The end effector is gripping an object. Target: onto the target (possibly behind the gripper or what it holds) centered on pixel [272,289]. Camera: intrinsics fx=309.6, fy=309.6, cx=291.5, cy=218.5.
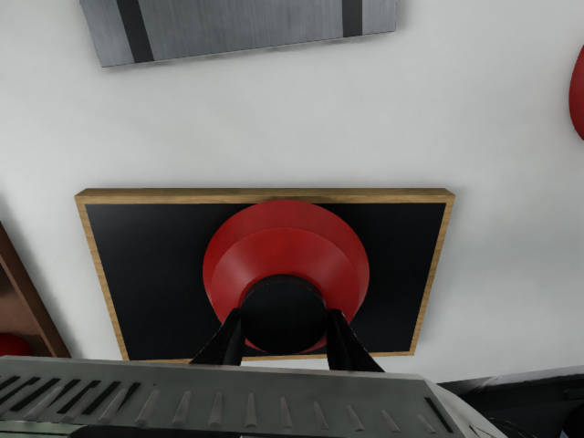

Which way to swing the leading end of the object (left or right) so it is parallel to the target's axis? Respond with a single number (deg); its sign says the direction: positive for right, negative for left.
-4
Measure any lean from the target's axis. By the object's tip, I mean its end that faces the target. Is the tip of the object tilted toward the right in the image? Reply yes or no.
yes
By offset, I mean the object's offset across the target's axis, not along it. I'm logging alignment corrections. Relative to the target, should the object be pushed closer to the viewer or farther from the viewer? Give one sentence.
It should be pushed farther from the viewer.
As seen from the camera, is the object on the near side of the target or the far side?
near
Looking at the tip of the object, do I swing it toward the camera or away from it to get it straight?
Toward
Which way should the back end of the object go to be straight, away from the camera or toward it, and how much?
Away from the camera, 5 degrees.
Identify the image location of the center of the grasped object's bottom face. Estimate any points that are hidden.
[285, 279]
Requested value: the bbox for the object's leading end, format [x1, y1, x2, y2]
[203, 199, 369, 344]
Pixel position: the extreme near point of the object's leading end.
[284, 199]
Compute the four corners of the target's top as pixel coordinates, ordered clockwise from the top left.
[72, 195], [456, 194], [414, 356], [123, 366]
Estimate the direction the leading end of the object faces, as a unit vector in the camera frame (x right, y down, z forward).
[0.01, -0.35, 0.94]
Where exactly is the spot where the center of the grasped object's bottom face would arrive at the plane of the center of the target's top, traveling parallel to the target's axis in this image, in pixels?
[285, 267]
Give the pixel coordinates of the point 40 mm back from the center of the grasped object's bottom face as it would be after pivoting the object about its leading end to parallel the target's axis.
[288, 325]
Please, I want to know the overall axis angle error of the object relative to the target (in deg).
6°
